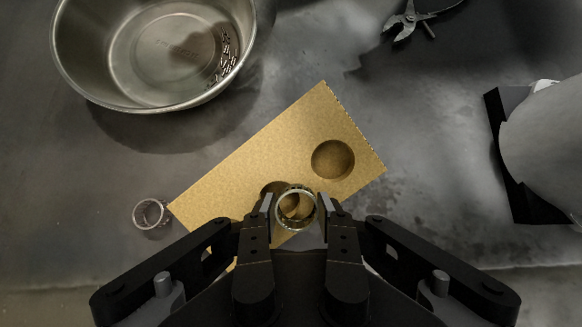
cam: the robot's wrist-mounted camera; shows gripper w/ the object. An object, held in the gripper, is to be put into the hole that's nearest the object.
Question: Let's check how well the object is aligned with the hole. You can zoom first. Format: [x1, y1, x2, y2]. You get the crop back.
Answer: [200, 150, 350, 300]
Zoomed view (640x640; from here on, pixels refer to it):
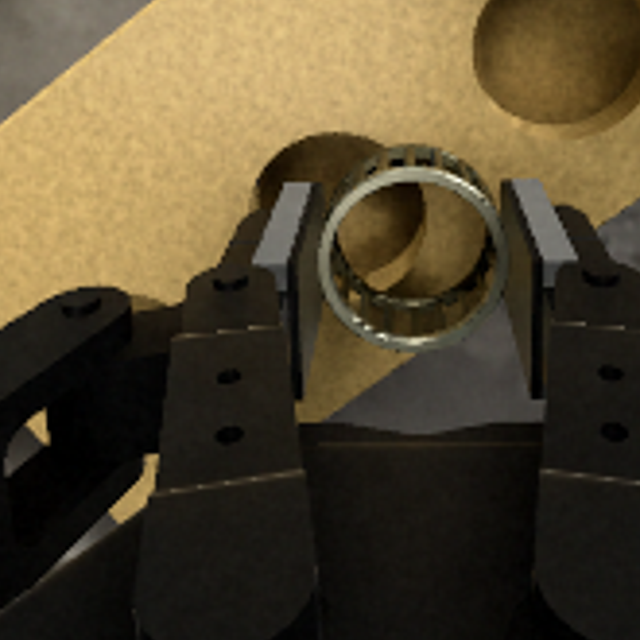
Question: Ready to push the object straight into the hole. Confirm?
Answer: Not yet. Swing the object's rear end 3° away from the viewer, pivoting on its leading end. Move the object 14.7 mm to the left. Then slide it straight in.
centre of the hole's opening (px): x=337, y=218
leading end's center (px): x=411, y=227
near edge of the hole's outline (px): x=344, y=132
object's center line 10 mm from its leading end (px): x=412, y=246
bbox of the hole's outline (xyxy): [248, 132, 426, 301]
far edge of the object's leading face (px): x=403, y=308
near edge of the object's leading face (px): x=420, y=143
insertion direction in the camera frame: [0.02, -0.19, 0.98]
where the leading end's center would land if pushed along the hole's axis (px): x=411, y=223
